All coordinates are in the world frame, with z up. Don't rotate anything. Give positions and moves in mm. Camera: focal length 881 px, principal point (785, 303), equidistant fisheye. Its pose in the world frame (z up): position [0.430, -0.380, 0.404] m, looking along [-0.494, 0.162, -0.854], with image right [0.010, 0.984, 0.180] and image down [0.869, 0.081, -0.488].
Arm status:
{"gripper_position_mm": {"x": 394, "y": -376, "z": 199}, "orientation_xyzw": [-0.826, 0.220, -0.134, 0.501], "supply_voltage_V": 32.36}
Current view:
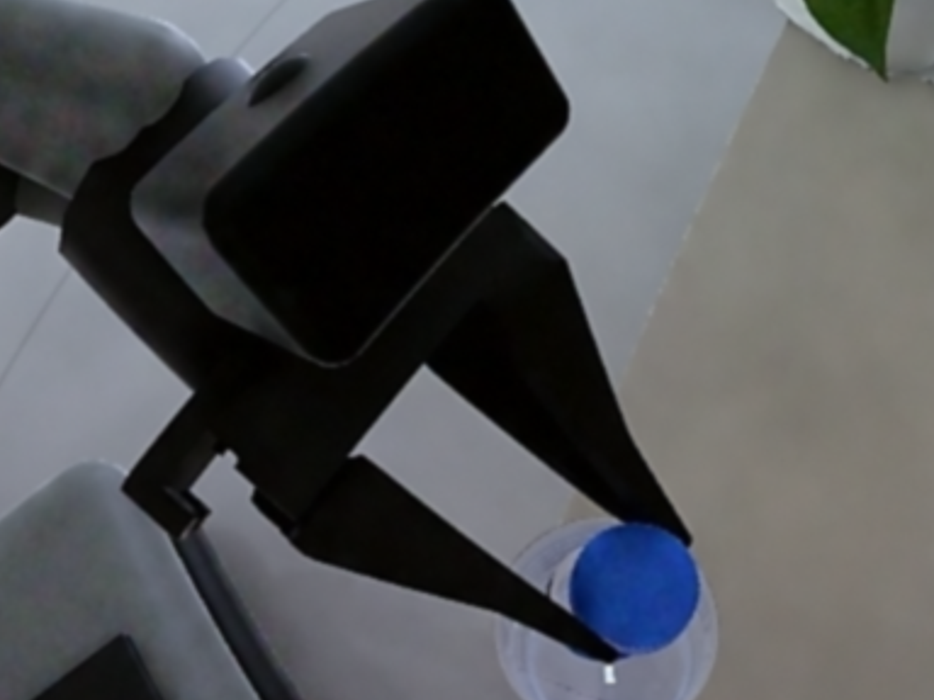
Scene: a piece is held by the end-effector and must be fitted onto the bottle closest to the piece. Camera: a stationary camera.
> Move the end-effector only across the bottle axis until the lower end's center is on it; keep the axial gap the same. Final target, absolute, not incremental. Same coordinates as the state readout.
{"x": 394, "y": -383, "z": 199}
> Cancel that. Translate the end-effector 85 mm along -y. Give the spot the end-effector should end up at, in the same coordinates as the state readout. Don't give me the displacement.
{"x": 394, "y": -461, "z": 199}
